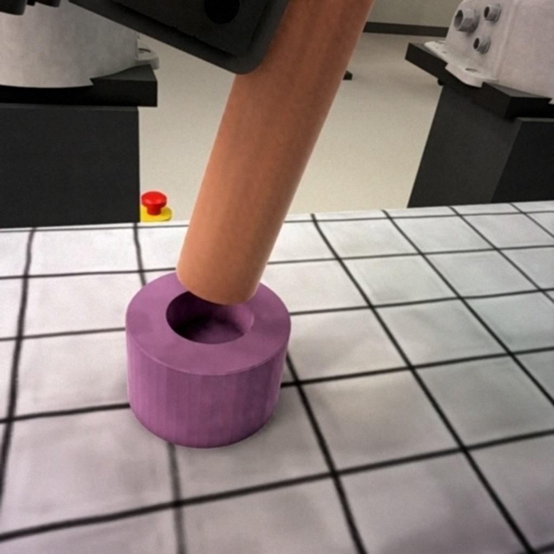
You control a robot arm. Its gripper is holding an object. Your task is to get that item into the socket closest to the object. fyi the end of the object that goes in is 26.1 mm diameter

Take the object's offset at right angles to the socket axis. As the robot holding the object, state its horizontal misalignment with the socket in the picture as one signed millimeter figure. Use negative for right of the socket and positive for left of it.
-0.7 mm
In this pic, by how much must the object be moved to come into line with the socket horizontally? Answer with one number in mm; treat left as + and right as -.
+0.7 mm
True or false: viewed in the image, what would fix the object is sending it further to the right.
False
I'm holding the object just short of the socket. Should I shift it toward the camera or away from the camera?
I should shift it toward the camera.
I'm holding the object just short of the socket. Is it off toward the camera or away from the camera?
It's off away from the camera.
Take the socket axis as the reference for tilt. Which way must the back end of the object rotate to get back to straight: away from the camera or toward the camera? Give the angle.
Toward the camera, 4°
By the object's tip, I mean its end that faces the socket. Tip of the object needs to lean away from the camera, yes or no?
Yes
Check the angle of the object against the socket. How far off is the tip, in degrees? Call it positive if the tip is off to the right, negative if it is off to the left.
-13°
